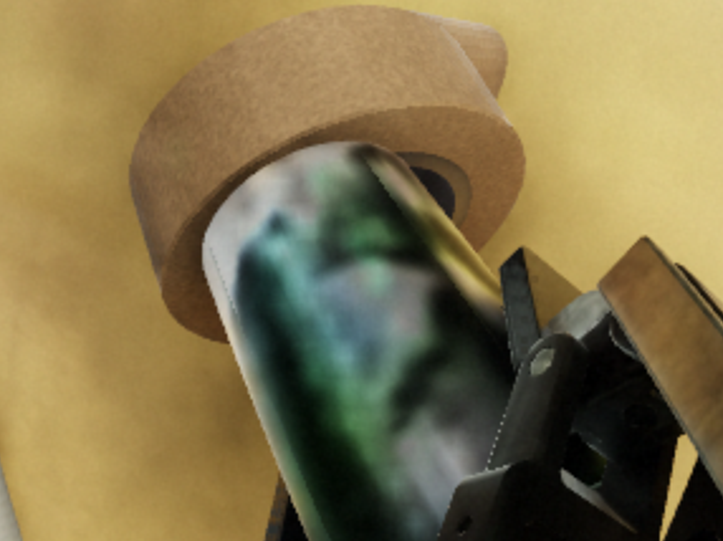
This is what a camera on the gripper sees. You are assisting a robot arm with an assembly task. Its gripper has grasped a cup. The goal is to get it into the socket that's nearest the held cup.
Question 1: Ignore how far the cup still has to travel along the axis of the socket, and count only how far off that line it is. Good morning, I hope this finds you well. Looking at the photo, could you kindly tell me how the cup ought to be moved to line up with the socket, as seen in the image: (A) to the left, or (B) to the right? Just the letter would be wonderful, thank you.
B
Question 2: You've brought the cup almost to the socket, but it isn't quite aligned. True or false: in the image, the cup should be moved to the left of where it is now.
False
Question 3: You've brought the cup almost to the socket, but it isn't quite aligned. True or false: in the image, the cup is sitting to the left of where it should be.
True
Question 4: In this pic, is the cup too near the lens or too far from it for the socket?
Too near
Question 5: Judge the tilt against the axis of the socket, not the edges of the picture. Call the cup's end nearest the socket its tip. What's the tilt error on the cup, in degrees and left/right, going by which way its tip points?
4.1° left
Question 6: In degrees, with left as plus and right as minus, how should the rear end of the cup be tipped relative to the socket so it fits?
+4.1°
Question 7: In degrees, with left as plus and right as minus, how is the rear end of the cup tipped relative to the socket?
-4.1°
